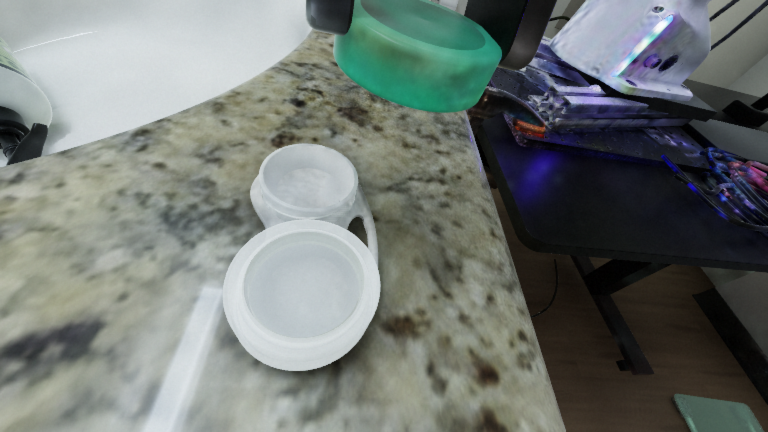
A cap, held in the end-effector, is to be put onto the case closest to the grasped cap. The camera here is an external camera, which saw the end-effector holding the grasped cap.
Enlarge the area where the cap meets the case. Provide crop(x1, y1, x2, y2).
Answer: crop(160, 0, 570, 410)
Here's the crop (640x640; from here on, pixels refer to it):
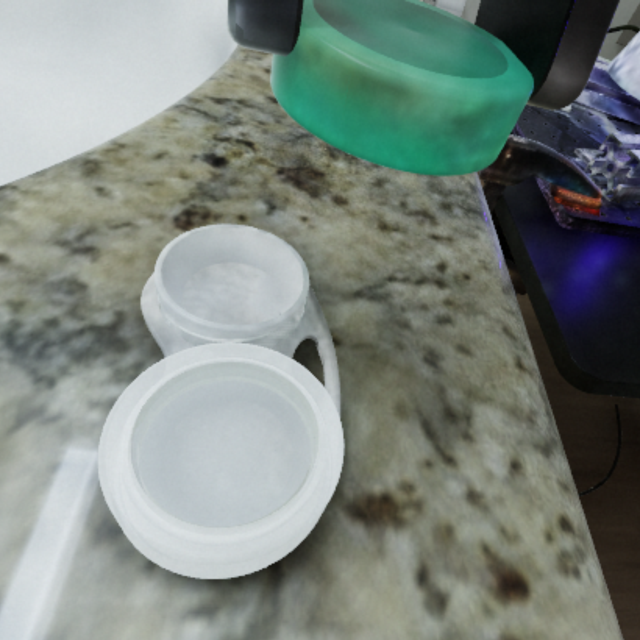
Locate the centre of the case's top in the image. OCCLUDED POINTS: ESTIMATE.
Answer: (235, 271)
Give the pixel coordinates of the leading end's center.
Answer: (389, 108)
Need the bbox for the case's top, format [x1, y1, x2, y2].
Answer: [154, 223, 309, 329]
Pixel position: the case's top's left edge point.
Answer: (156, 257)
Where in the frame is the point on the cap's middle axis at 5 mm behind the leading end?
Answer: (401, 67)
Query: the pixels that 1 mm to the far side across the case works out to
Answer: 4.0
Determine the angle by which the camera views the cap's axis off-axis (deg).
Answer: 69
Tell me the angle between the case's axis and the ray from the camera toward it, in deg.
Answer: 46
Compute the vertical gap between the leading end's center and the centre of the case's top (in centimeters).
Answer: 3.30
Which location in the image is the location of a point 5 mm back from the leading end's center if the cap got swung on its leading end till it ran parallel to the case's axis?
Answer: (400, 67)
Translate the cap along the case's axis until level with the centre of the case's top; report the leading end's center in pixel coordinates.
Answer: (338, 285)
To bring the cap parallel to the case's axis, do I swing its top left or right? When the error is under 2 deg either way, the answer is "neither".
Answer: neither
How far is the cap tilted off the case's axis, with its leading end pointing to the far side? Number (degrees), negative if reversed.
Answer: -1
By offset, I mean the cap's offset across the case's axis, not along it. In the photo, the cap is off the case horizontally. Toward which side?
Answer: The right side
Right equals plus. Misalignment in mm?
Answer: 18.8 mm
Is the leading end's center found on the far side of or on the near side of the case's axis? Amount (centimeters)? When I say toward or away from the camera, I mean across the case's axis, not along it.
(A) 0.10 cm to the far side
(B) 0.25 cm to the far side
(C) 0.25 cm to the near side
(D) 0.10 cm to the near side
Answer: A
